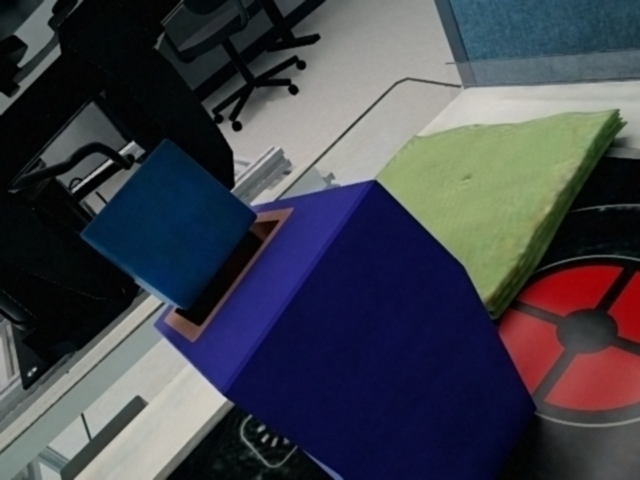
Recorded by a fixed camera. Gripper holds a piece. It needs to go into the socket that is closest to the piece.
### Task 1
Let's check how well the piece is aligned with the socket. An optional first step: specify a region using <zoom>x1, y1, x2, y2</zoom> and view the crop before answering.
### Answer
<zoom>60, 140, 370, 450</zoom>
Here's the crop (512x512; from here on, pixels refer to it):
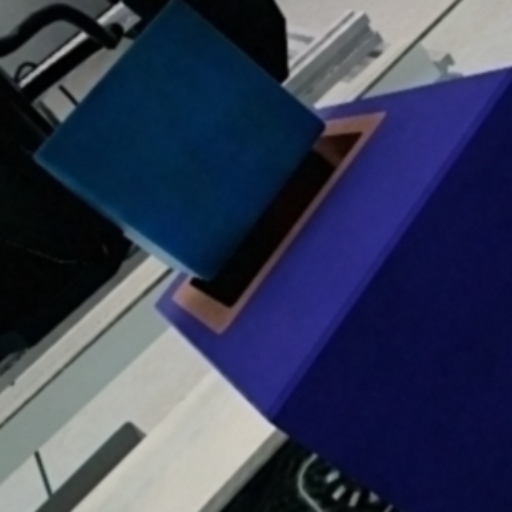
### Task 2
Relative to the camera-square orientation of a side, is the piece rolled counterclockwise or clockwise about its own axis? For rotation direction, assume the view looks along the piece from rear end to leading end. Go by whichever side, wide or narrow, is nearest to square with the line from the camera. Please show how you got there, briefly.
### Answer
Across its leading end, its midline runs from [188, 276] to [300, 130]
Square to the camera, that would run from [186, 274] to [303, 130]
So it's rolled about 9° counterclockwise
So: Counterclockwise
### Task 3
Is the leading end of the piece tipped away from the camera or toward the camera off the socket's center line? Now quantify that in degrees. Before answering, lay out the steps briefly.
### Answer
If it were straight, the piece would be seen about 78° from end-on
It's seen about 78° from end-on
Its rear end leans 78 - 78 = 0°
So: 0°
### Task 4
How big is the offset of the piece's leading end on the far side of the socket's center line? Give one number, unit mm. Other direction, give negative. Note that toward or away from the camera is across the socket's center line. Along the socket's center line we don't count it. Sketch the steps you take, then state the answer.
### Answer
Leading end at [246, 201], socket at [270, 212]
Gap along the axis ≈ 4.8 mm
Pushed straight in, it lands at [268, 219]
Its miss has a component of 2.8 px toward the camera
Scale that way ≈ 1.4 px/mm
Offset = 2.8 / 1.4 = 2.0 mm
So: -2.0
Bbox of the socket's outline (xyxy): [188, 130, 365, 310]
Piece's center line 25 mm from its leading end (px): [119, 103]
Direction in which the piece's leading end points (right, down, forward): [0.71, 0.62, 0.34]
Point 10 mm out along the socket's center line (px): [223, 176]
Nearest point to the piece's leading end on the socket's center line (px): [248, 195]
